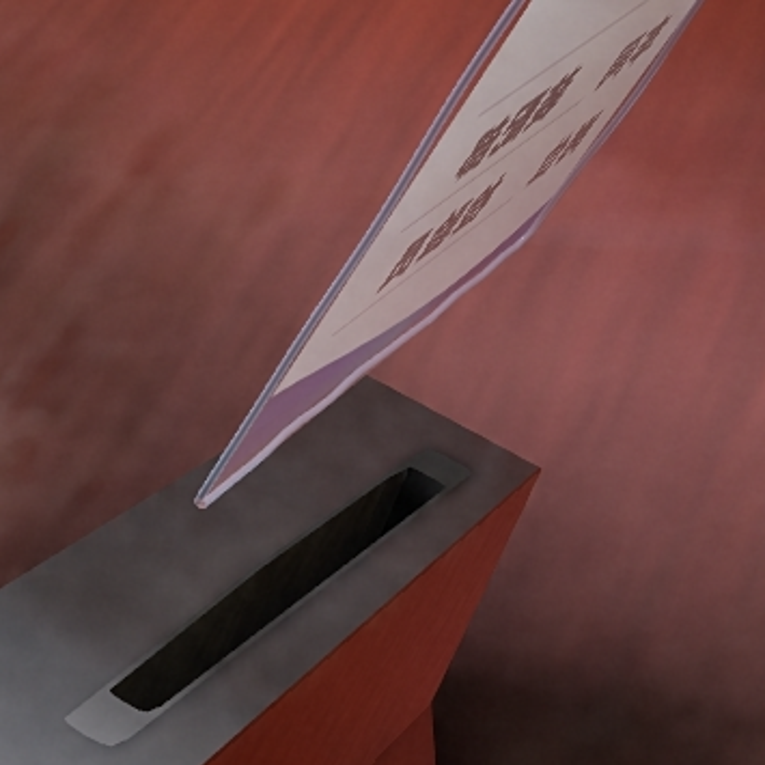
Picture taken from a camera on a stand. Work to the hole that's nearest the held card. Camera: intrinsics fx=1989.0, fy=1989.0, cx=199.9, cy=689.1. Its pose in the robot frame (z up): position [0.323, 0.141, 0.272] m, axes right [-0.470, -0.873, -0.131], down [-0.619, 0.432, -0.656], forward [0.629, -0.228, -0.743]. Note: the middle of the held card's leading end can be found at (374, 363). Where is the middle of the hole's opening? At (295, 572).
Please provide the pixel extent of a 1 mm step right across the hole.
9.1

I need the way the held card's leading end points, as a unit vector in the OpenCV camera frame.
[-0.40, 0.55, 0.74]

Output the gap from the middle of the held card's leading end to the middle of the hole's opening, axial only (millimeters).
26.0 mm

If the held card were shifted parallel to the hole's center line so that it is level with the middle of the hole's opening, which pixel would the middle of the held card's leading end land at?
(290, 570)

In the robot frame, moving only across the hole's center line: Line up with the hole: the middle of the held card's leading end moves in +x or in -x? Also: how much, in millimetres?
-x, 0.4 mm

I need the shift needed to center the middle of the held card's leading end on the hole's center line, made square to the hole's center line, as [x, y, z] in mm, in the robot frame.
[-0.4, -0.5, -0.3]

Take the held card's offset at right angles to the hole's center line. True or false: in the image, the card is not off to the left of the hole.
False

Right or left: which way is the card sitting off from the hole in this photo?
left

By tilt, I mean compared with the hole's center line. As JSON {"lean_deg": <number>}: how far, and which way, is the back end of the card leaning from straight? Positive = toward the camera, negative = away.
{"lean_deg": 15}

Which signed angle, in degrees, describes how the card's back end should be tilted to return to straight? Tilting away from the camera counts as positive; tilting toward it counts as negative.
+15°

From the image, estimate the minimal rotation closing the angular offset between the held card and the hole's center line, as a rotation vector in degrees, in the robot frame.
[3, 16, 9]
